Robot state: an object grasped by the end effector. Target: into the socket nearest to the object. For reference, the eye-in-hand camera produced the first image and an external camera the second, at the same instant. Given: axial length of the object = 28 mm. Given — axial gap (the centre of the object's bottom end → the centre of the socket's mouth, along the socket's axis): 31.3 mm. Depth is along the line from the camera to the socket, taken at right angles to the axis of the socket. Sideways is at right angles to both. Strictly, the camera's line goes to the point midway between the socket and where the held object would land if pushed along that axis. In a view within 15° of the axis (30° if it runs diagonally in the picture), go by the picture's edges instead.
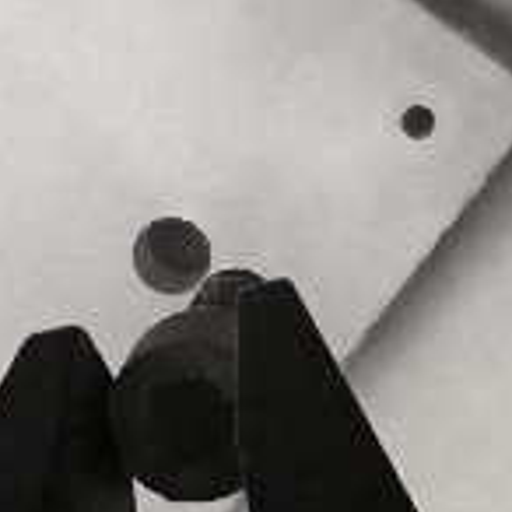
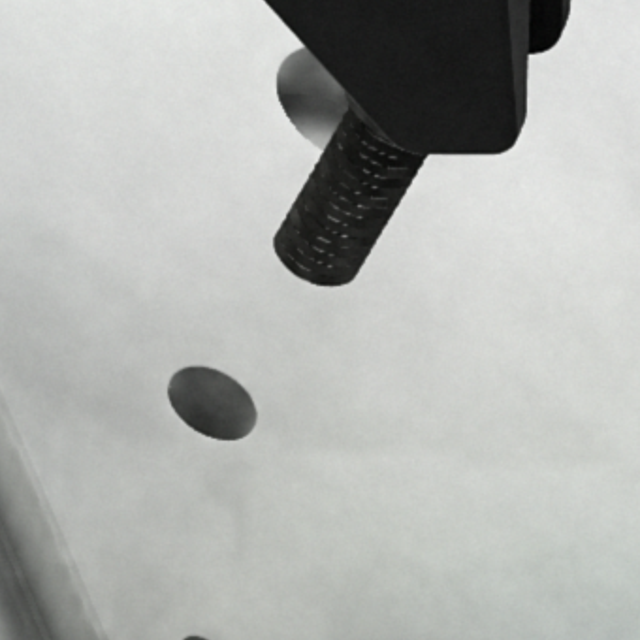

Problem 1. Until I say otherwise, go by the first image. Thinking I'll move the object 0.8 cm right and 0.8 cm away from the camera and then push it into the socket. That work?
Not yet. That move goes the wrong way. Shift the object 0.8 cm left and 0.8 cm away from the camera. Then push it straight in.
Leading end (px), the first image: (237, 309)
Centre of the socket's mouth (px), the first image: (172, 256)
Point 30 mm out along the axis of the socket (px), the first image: (119, 335)
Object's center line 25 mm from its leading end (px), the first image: (197, 407)
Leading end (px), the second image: (314, 256)
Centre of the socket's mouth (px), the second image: (213, 402)
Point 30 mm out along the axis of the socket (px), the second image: (341, 189)
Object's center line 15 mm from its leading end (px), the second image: (381, 142)
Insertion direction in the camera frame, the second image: [-0.39, 0.67, 0.64]
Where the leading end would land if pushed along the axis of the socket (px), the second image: (179, 479)
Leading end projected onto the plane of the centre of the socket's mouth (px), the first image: (270, 231)
